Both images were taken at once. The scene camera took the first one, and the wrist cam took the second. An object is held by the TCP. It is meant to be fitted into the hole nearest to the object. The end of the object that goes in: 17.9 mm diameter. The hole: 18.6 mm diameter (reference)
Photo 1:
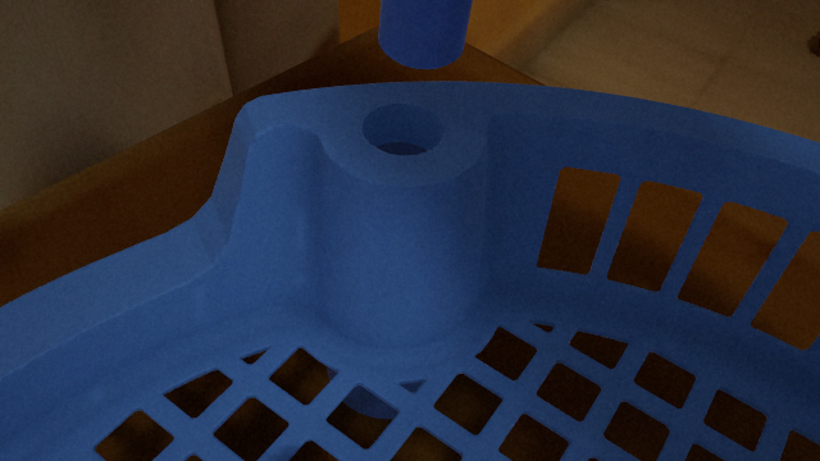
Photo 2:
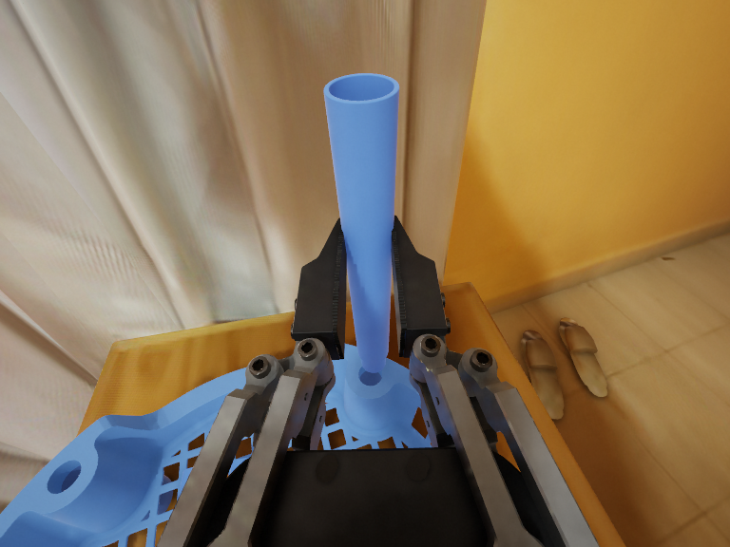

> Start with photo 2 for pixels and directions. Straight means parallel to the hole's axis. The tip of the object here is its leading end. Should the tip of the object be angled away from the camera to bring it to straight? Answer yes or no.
no

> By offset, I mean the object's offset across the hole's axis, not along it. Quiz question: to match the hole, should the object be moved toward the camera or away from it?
Away from it

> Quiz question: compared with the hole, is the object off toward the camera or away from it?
Toward it

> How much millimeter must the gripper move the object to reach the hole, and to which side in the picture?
2.8 mm to the left

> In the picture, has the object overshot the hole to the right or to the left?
It has overshot to the right.
